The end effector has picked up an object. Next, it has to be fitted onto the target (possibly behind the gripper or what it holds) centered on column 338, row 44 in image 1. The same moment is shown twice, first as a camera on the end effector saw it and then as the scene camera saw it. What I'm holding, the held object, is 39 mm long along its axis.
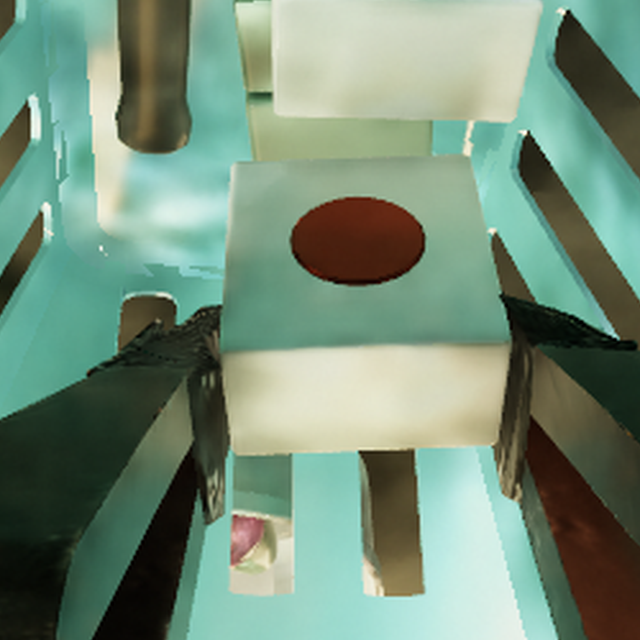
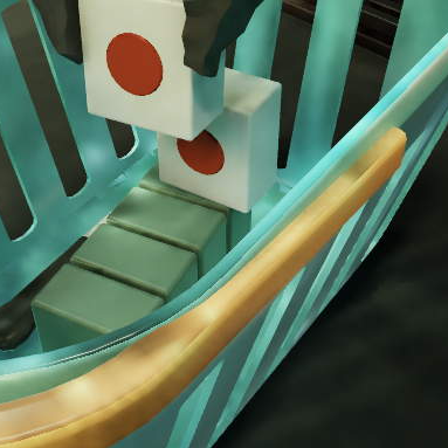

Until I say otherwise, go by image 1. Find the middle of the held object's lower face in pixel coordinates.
(351, 209)
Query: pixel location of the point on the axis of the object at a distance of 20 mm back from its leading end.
(358, 298)
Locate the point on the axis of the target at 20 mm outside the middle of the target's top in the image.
(344, 114)
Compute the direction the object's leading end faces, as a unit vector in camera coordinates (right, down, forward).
[-0.04, -0.68, 0.73]
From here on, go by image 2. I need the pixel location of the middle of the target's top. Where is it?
(165, 215)
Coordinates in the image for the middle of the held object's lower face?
(155, 113)
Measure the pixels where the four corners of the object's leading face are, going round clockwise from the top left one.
(86, 114), (123, 86), (224, 111), (191, 143)
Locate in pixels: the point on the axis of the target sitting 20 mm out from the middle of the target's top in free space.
(162, 166)
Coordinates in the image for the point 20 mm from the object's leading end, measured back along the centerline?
(153, 49)
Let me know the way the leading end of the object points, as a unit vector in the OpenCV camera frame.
[0.03, 0.79, 0.61]
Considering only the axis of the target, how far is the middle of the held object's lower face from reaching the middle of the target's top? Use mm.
40.8 mm
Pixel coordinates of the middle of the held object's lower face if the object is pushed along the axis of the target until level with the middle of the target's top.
(162, 218)
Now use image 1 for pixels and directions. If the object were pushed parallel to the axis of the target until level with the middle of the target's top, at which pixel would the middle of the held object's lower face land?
(338, 54)
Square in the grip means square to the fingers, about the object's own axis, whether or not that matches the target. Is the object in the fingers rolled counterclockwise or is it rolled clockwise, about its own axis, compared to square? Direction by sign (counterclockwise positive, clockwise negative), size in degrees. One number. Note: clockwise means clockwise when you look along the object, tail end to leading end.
0
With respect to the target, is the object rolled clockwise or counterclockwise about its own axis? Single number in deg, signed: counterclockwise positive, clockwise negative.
-1
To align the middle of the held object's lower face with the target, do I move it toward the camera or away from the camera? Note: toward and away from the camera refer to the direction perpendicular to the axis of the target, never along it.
toward
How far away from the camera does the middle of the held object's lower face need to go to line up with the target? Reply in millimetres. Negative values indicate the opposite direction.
-2.1
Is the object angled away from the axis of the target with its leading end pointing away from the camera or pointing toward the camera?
away
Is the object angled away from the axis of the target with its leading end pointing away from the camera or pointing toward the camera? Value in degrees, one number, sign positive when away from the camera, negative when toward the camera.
4
